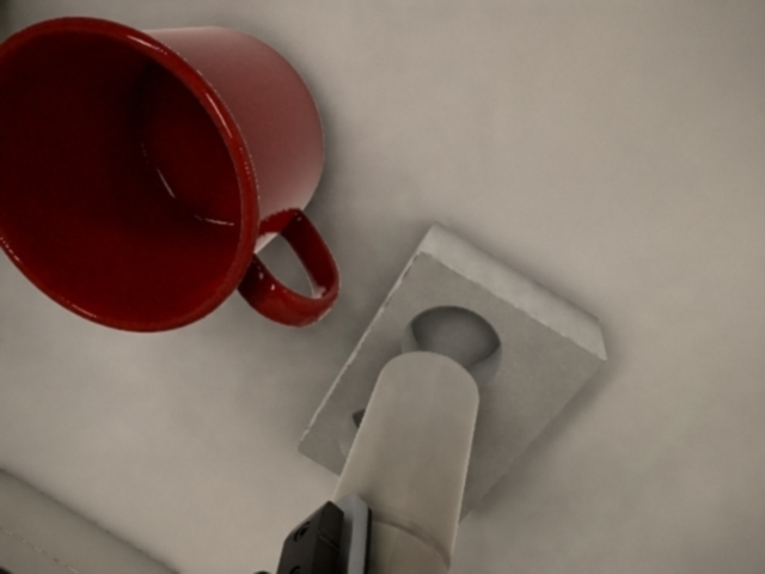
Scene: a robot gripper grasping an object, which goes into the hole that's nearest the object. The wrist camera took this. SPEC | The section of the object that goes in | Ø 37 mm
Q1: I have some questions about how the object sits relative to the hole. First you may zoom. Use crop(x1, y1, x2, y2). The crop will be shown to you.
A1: crop(240, 164, 650, 574)
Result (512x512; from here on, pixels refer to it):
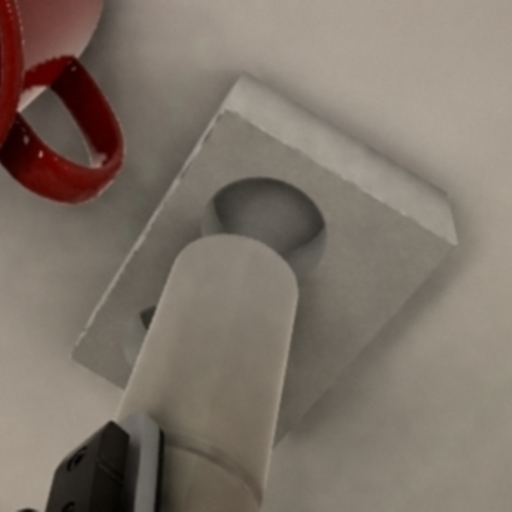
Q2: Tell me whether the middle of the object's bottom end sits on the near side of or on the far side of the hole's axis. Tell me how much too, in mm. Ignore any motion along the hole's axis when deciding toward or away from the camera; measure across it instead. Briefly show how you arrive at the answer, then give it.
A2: Leading end at (235, 279), hole at (262, 233)
Gap along the axis ≈ 11.6 mm
Pushed straight in, it lands at (241, 258)
Its miss has a component of 29.5 px to the far side
Scale that way ≈ 2.82 px/mm
Offset = 29.5 / 2.82 = 10.5 mm
Answer: Far side, 10.5 mm
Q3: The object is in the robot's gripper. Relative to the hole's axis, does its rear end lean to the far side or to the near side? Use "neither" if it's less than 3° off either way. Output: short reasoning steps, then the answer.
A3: Leading end at (235, 279)
50 mm back along its center line: (196, 421)
If it were straight, that would be at (202, 397)
The difference has a component of 26.3 px to the far side
At about 3.18 px/mm, that's 26.3 / 3.18 = 8.3 mm
Its rear end leans asin(8.3 / 50) = 10° that way, so its leading end points to the near side
Answer: Far side
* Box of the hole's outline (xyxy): [201, 176, 326, 287]
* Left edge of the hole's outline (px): (202, 216)
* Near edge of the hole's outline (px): (277, 179)
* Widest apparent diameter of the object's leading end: 124 px
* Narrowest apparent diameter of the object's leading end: 89 px
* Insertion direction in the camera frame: [0.23, -0.40, 0.89]
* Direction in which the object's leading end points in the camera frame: [0.25, -0.54, 0.80]
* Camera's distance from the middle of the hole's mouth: 22.7 cm
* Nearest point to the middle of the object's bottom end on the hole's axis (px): (257, 254)
